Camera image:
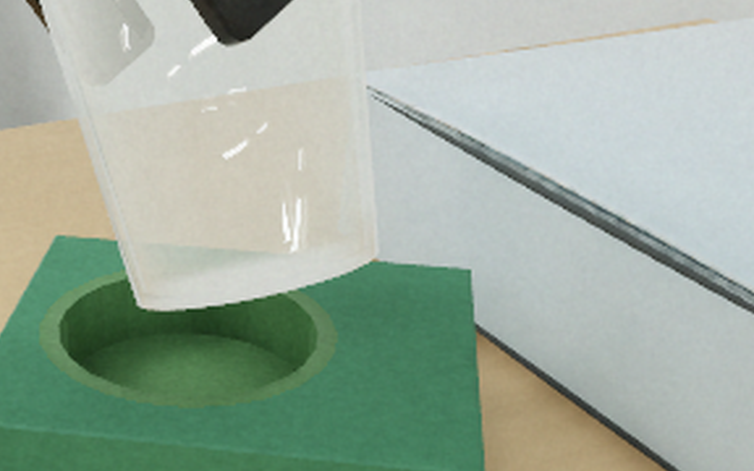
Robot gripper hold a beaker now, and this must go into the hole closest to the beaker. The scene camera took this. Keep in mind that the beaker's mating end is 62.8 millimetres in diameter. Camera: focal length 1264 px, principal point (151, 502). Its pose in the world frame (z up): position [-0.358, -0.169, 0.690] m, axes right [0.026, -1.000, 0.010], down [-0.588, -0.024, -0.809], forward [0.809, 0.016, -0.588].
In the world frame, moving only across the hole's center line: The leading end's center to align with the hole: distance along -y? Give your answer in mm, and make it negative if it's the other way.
-16.1
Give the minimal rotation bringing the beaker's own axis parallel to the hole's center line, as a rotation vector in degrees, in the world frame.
[14, -17, 0]
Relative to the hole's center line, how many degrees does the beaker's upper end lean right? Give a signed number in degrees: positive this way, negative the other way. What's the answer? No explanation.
-14
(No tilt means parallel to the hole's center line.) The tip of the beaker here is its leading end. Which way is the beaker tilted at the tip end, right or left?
Right
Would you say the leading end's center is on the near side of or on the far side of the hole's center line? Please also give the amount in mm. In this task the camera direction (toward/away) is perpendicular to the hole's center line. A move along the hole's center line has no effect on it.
4.5 mm to the near side
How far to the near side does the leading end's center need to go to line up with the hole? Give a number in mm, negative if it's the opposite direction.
-4.5
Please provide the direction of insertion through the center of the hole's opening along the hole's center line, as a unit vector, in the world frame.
[0.00, 0.00, -1.00]
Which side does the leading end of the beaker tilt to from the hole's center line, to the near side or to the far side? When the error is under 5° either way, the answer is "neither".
Near side
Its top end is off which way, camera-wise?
Away from the camera.
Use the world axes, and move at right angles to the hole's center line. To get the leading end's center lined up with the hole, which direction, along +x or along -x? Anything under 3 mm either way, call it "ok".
+x
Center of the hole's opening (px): (188, 329)
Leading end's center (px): (256, 276)
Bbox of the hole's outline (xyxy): [58, 272, 318, 396]
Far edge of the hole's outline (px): (193, 272)
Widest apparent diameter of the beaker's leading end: 249 px
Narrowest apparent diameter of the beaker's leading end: 40 px
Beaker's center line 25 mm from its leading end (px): (235, 173)
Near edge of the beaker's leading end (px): (248, 299)
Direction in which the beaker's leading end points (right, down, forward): [0.22, 0.93, 0.31]
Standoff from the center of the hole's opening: 17.7 mm
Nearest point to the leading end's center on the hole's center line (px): (189, 265)
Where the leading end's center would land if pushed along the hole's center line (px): (252, 340)
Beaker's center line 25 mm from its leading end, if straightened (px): (262, 177)
